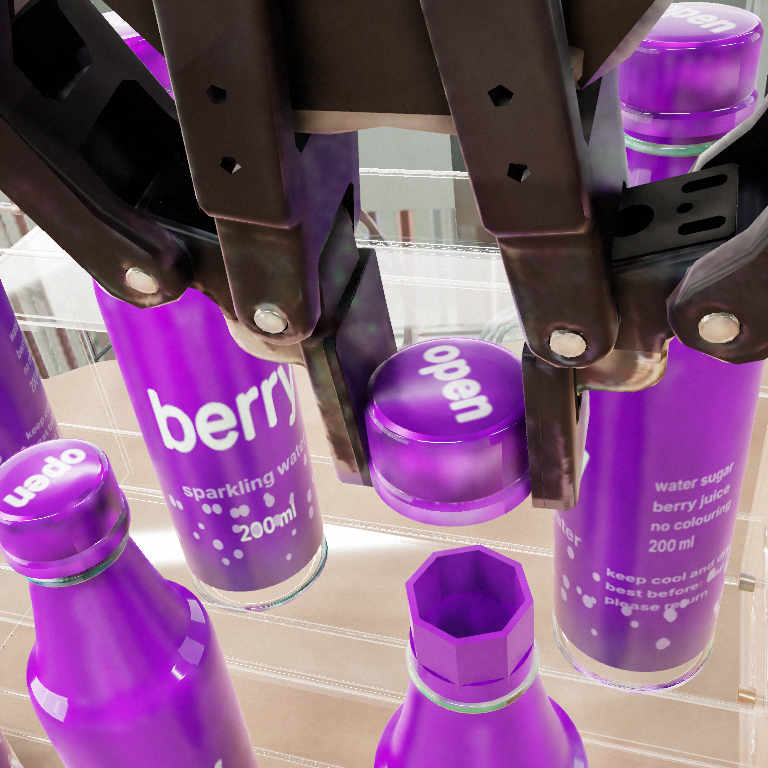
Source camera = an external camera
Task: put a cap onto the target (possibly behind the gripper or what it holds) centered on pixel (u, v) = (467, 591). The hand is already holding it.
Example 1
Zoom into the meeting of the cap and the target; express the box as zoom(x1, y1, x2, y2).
zoom(290, 358, 700, 768)
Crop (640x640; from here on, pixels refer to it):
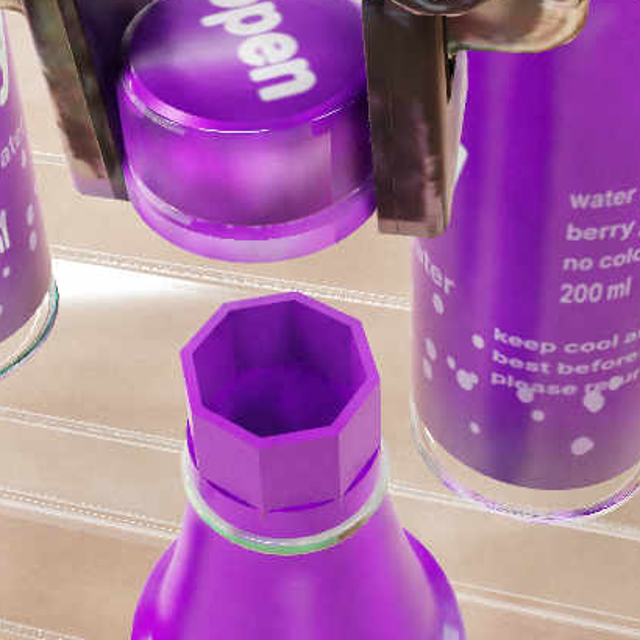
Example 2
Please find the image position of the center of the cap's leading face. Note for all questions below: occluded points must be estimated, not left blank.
[256, 163]
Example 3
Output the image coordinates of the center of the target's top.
[277, 365]
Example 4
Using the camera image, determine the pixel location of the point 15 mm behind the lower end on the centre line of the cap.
[249, 59]
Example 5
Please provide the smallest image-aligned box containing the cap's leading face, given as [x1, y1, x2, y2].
[125, 76, 392, 263]
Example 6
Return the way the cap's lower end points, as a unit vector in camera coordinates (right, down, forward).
[0.10, 0.77, 0.63]
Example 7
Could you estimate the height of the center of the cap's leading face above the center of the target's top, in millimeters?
28 mm
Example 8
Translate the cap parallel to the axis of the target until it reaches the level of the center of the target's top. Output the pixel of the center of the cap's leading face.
[269, 335]
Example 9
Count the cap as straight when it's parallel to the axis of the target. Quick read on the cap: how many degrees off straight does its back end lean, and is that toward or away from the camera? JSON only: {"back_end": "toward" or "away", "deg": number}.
{"back_end": "toward", "deg": 2}
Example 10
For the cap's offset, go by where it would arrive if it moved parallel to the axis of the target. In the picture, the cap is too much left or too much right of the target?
Too much left
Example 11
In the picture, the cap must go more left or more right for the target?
More right
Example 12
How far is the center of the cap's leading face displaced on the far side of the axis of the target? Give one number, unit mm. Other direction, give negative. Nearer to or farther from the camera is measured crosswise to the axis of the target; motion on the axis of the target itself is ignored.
5
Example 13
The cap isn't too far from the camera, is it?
Yes, it is.
